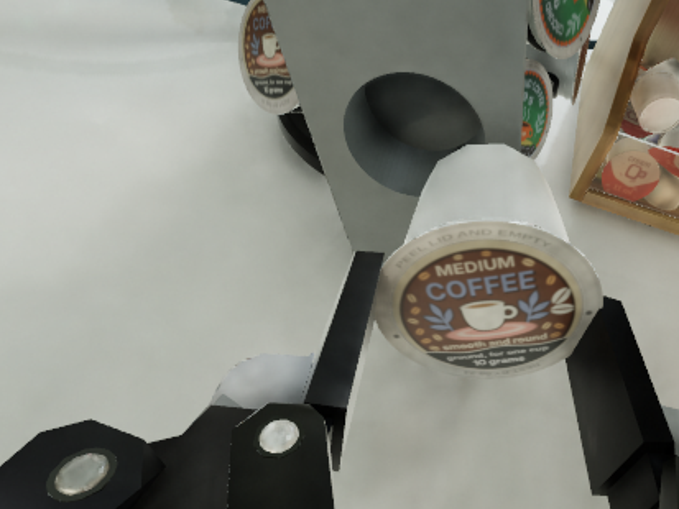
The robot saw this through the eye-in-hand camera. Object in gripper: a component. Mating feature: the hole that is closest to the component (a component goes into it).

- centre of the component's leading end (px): (486, 199)
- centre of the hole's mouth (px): (415, 142)
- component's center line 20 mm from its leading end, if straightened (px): (482, 249)
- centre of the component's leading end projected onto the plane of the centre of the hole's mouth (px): (489, 161)
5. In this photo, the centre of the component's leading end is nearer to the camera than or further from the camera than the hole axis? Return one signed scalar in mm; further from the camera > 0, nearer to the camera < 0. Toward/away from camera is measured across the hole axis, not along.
+1.4
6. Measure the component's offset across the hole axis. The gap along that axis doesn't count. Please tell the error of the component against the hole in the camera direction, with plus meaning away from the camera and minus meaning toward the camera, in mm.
+1.4 mm
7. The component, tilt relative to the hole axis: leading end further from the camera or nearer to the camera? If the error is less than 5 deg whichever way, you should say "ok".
further
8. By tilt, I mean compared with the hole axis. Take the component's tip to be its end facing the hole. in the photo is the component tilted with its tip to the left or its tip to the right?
left
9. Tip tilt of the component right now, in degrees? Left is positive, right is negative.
+2°
